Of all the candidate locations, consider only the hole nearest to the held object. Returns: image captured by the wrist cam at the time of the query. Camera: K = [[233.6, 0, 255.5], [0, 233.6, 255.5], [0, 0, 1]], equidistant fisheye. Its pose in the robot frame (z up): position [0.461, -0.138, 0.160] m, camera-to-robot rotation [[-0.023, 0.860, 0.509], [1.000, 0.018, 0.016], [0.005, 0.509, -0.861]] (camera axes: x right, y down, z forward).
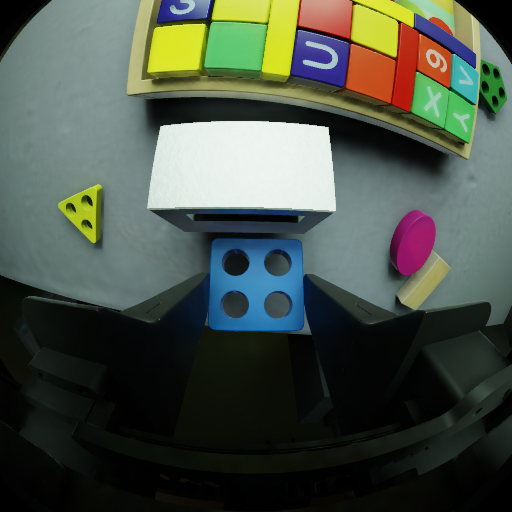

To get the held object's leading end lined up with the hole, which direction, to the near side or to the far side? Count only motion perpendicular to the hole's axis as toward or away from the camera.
near side
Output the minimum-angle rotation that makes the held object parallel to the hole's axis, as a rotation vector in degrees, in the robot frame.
[0, 10, 0]
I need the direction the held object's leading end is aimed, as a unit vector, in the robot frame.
[-0.71, 0.00, -0.70]
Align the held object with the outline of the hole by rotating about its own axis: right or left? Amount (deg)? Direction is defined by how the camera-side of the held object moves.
1° right
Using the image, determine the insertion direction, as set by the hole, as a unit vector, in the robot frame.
[-0.83, 0.00, -0.56]
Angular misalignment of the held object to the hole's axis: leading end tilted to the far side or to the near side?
far side
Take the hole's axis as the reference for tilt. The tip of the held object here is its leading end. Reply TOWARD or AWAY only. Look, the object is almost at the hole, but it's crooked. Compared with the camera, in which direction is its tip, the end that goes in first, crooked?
AWAY
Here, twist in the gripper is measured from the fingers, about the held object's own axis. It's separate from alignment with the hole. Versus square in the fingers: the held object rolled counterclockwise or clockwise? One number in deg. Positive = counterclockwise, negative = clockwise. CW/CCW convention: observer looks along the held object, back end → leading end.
0
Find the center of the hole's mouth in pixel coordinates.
(245, 217)
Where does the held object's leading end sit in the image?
(256, 240)
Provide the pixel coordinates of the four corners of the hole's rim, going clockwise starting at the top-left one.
(185, 214), (305, 216), (298, 222), (193, 221)
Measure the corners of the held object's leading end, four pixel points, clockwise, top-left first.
(212, 237), (301, 238), (297, 243), (215, 242)
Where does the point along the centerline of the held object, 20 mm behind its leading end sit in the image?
(256, 280)
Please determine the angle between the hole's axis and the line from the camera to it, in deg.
77
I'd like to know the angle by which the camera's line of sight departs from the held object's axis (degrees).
72
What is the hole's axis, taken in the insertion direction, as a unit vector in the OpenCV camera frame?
[0.02, -1.00, 0.07]
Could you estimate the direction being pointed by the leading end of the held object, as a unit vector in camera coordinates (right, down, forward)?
[0.01, -0.97, 0.24]
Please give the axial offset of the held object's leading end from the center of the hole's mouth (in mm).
8
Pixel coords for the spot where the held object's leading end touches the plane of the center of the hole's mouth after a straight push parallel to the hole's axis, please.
(257, 225)
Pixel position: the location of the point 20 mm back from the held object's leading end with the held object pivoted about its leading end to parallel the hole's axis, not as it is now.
(256, 280)
